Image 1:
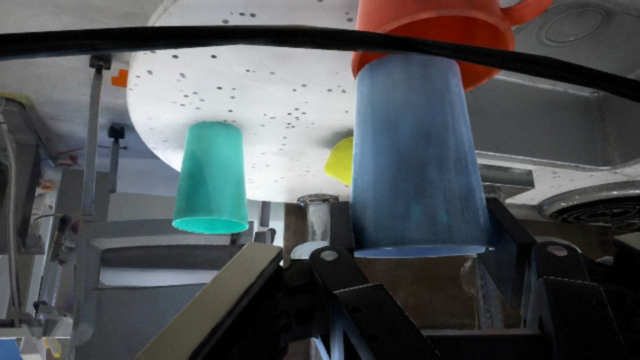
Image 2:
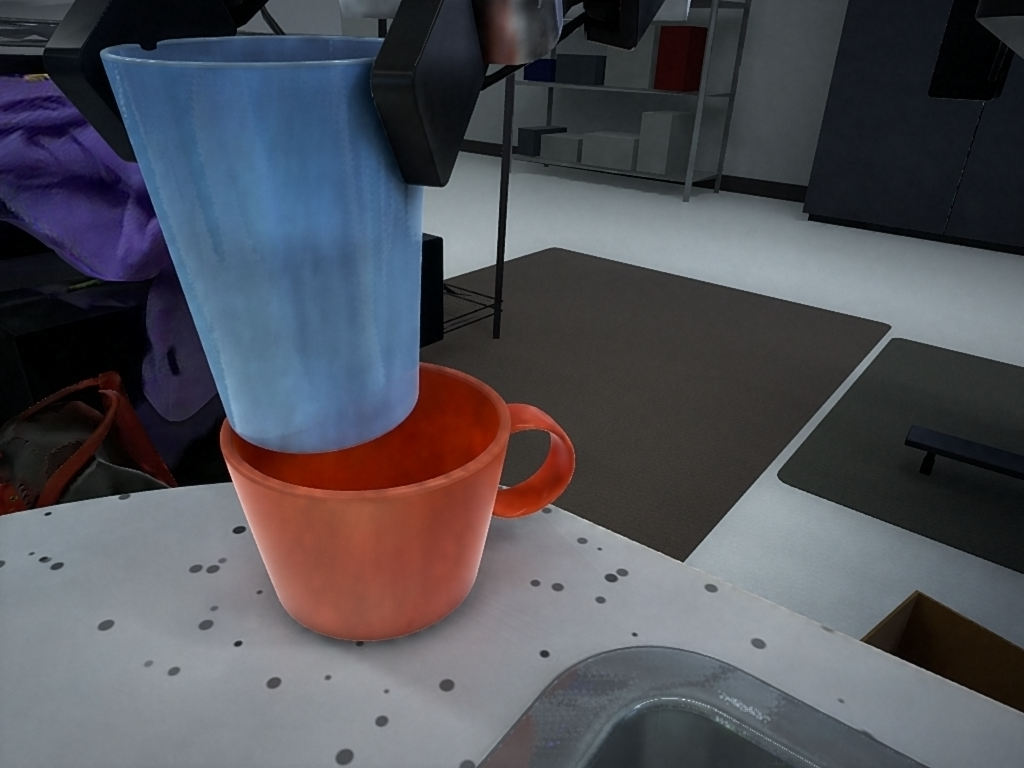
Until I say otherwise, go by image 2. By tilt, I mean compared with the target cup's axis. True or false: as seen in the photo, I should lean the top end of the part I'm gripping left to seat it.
False

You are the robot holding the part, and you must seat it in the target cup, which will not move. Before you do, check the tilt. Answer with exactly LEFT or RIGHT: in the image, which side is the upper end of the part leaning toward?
LEFT

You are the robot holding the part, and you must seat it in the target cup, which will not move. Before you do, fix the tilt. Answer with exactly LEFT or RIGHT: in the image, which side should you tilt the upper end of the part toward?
RIGHT

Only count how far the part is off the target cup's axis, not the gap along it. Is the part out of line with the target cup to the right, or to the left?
left

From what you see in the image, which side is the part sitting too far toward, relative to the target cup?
The left

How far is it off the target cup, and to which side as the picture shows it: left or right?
8.7 mm to the left

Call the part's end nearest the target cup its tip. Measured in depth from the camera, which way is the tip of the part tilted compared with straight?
Away from the camera

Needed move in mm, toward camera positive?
2.2 mm

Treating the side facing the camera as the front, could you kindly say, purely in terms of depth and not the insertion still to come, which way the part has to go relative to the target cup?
Toward the front

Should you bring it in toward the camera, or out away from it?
In toward the camera
